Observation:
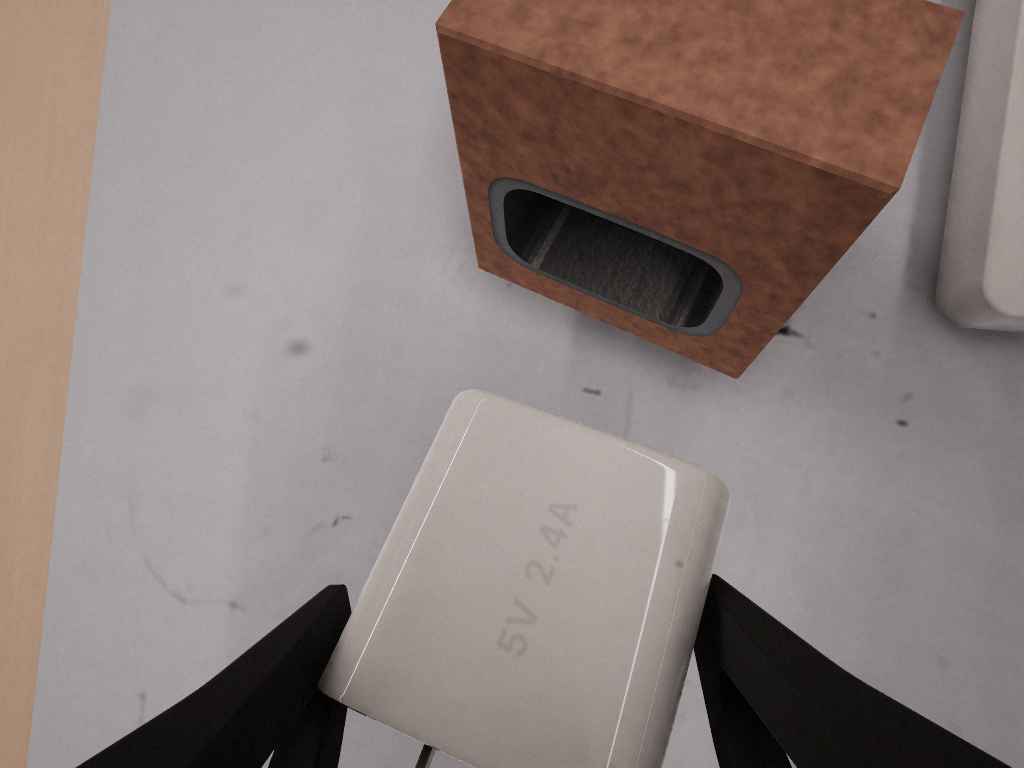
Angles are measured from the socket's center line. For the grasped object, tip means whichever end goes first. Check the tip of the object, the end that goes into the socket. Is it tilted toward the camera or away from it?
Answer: Away from it
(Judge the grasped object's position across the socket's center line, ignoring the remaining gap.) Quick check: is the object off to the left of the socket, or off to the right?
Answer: It's off to the right.
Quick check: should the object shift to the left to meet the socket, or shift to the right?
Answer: It should shift to the left.
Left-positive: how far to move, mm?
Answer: 13.4 mm
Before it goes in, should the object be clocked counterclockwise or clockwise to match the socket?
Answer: clockwise
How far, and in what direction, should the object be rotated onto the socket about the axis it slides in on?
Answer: 1.7 degrees clockwise
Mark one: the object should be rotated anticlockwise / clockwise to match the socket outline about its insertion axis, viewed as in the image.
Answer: clockwise
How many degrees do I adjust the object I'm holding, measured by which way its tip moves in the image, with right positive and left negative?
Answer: 4.8°
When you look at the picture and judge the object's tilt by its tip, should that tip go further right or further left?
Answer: The tip should go further right.
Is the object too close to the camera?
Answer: Yes.
